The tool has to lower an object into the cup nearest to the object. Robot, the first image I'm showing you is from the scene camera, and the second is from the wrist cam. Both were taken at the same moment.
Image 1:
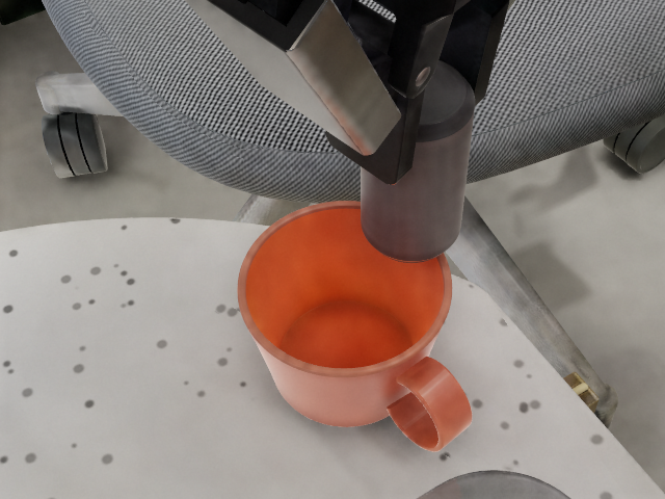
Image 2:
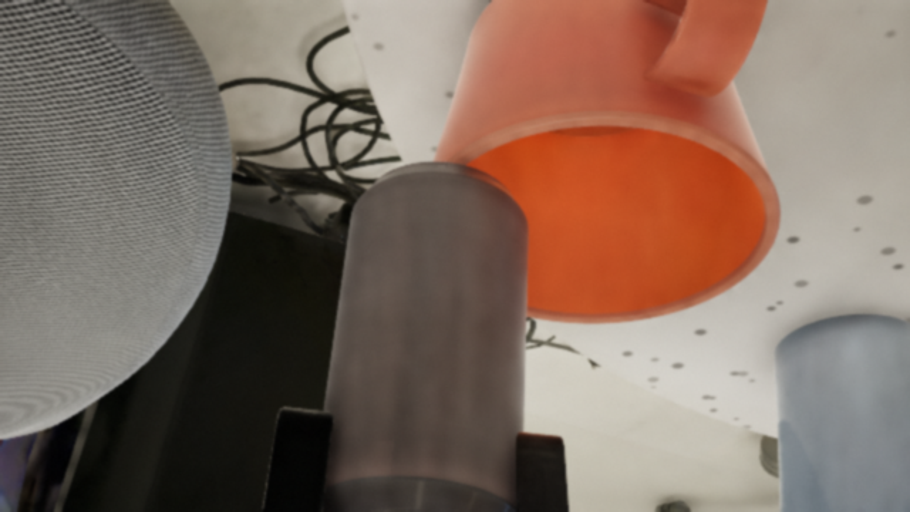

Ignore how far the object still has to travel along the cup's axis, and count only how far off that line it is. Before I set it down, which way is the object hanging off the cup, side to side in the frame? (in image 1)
Right
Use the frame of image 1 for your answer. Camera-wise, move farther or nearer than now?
Nearer
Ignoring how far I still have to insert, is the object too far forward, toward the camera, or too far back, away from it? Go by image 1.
It's too far back.
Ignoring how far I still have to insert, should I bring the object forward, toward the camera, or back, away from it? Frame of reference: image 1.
I should bring it forward.
